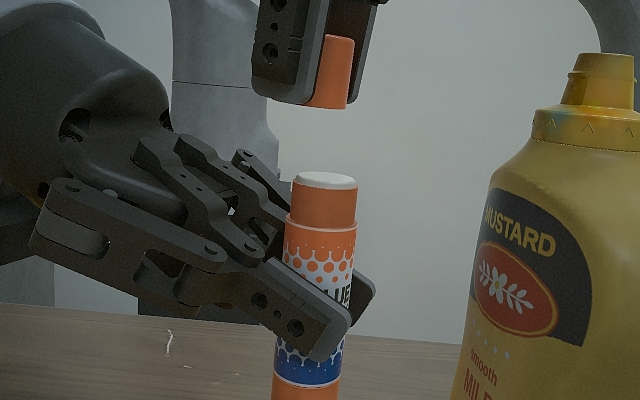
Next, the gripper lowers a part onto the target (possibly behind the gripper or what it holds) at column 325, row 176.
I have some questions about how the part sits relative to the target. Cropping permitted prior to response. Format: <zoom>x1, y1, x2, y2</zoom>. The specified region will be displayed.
<zoom>250, 70, 420, 240</zoom>
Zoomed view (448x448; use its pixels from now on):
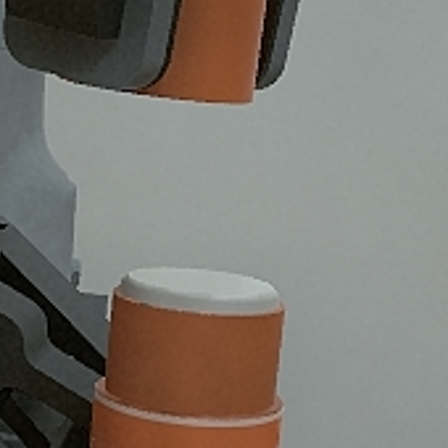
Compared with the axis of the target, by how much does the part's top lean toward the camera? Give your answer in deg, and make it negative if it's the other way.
2
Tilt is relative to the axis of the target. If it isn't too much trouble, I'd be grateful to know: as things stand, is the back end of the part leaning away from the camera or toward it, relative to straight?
Toward
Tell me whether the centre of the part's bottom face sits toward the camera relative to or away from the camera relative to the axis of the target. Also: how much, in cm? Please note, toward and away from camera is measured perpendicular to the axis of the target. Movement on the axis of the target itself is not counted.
0.08 cm away
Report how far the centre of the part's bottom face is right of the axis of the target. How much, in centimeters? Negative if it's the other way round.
-0.87
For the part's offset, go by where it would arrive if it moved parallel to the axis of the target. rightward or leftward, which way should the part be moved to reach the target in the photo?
rightward
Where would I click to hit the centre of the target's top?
x=200, y=280
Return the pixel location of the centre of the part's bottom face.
x=154, y=89
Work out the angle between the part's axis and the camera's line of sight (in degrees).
86
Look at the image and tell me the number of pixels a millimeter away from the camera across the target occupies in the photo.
1.2
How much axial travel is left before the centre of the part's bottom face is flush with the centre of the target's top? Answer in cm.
2.61 cm
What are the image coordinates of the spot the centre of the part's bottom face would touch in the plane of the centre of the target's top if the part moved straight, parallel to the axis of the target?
x=139, y=273
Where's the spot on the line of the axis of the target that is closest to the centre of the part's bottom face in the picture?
x=217, y=95
